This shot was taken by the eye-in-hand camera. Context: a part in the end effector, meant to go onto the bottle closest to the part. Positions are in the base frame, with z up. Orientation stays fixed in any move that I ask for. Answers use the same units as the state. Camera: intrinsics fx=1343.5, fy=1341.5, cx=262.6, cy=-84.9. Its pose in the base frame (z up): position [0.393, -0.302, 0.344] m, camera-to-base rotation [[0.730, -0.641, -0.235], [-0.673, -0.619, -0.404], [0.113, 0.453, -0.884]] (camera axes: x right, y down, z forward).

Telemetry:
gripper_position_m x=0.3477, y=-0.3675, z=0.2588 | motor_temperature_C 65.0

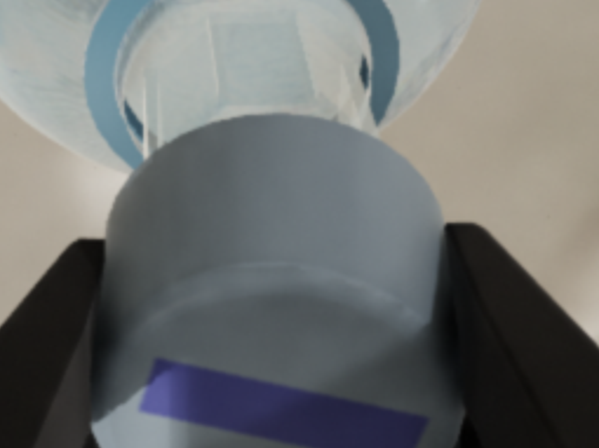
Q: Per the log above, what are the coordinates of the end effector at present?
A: x=0.3477, y=-0.3675, z=0.2588
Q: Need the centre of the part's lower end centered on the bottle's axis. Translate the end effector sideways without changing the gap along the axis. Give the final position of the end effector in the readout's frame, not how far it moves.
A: x=0.3465, y=-0.3692, z=0.2588
